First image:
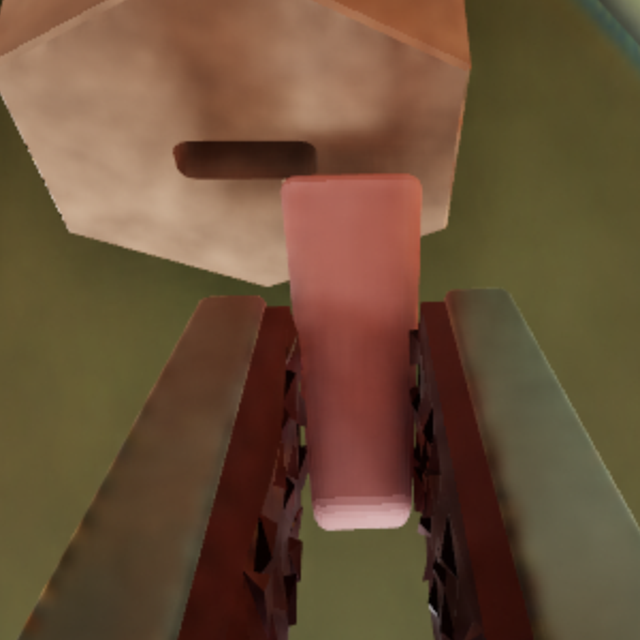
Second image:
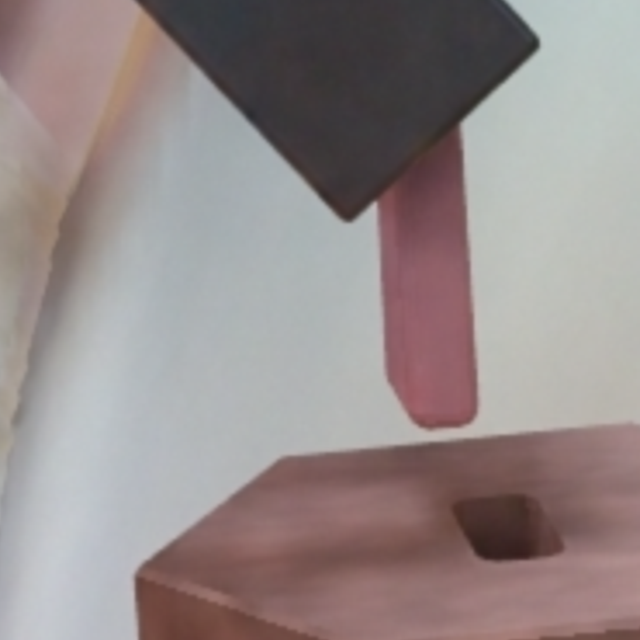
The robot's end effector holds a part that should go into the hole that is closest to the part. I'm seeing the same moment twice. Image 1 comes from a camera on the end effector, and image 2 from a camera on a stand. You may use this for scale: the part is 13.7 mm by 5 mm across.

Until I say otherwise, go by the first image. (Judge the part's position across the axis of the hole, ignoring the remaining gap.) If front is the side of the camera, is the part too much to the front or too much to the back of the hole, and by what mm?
Too much to the front, 4 mm.
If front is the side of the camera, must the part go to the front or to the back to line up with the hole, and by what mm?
To the back, 4 mm.
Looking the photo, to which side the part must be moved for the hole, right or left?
Left
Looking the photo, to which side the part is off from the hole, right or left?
Right
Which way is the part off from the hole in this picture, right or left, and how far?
Right, 11 mm
